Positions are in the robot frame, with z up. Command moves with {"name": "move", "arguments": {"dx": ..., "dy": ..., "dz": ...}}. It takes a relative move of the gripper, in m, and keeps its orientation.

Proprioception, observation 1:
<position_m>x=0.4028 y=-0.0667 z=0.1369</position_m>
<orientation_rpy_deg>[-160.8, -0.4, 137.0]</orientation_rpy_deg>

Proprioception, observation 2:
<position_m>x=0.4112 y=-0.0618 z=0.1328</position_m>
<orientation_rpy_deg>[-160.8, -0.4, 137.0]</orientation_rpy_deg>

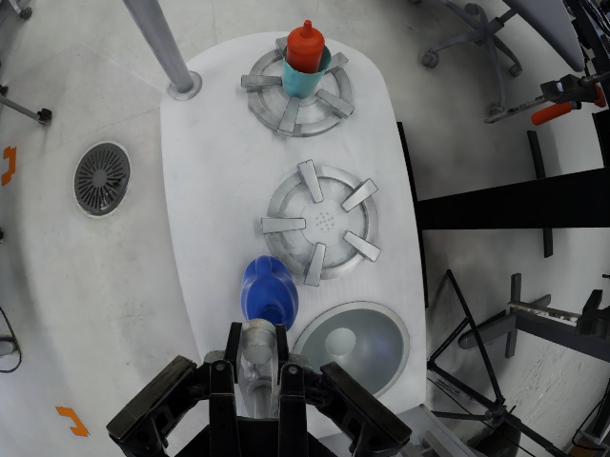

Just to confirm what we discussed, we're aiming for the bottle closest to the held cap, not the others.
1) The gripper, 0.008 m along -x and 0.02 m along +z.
{"name": "move", "arguments": {"dx": -0.0080, "dy": 0.0000, "dz": 0.0200}}
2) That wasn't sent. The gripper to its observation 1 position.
{"name": "move", "arguments": {"dx": -0.0084, "dy": -0.0049, "dz": 0.0041}}
